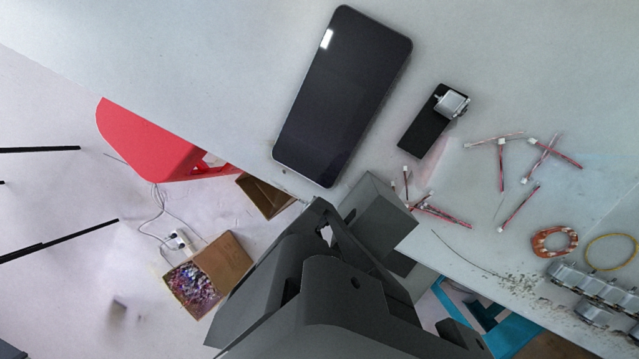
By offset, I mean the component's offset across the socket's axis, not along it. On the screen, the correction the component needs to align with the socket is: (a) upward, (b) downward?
(a) upward
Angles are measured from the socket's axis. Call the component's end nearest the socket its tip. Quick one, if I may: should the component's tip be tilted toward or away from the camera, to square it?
Toward
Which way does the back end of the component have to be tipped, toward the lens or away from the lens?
Away from the lens
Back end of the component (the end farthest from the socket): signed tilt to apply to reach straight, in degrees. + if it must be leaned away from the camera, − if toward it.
7°
